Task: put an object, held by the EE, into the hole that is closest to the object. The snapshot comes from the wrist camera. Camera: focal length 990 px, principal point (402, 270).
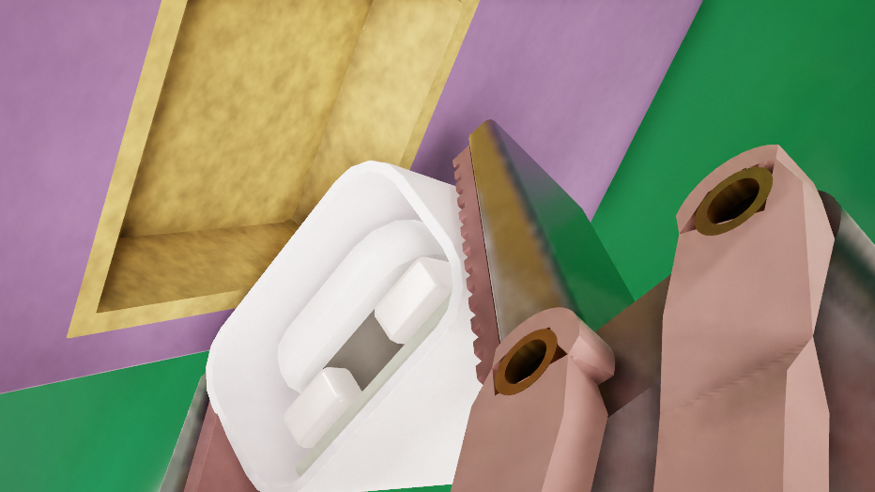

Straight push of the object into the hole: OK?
No. Swing the object's back end 15° up in the image and 4° away from the camera, pivoting on its leading end. Roll it 9° counterclockwise, as seen from its back end. Shift the object 8 mm up in the image and 24 mm towards the camera. Then push it straight in.

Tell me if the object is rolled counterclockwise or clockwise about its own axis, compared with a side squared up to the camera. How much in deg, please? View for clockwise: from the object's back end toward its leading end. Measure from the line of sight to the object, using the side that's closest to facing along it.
counterclockwise, 28°

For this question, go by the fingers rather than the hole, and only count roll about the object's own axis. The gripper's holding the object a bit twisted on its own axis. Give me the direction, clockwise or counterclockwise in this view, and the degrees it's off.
Counterclockwise, 6°
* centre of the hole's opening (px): (295, 142)
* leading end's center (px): (383, 277)
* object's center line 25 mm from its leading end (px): (469, 404)
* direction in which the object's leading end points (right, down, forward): [-0.49, -0.70, 0.52]
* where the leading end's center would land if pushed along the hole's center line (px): (339, 243)
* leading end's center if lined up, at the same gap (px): (345, 179)
